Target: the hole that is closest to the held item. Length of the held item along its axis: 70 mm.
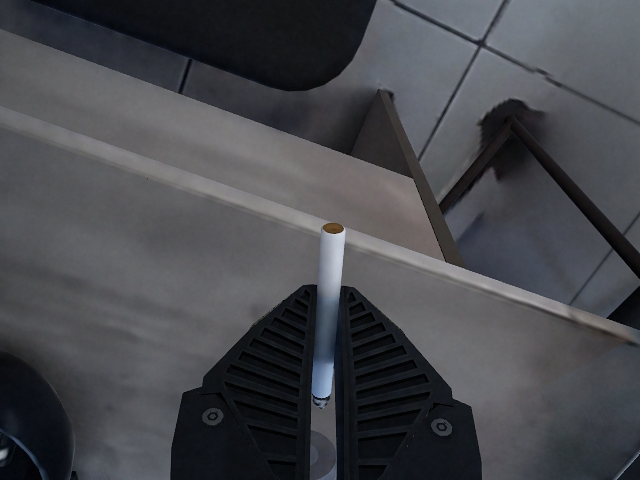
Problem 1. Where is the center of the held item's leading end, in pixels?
[320, 405]

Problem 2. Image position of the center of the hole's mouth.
[303, 453]

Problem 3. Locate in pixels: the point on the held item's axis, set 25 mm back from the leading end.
[324, 350]

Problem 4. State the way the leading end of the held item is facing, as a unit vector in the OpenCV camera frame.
[-0.05, 0.83, 0.55]

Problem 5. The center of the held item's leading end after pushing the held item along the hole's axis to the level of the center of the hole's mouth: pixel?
[315, 454]

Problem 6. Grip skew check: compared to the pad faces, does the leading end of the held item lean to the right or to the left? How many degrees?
0 degrees

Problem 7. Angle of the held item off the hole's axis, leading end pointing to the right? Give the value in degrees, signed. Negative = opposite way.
1

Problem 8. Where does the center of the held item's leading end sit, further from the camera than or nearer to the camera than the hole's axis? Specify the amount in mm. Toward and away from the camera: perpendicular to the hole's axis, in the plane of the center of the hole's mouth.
Further, 0.3 mm

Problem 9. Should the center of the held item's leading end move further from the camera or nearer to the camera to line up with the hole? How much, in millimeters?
Nearer, 0.3 mm

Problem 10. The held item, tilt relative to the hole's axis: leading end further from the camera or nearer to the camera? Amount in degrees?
Further, 6 degrees
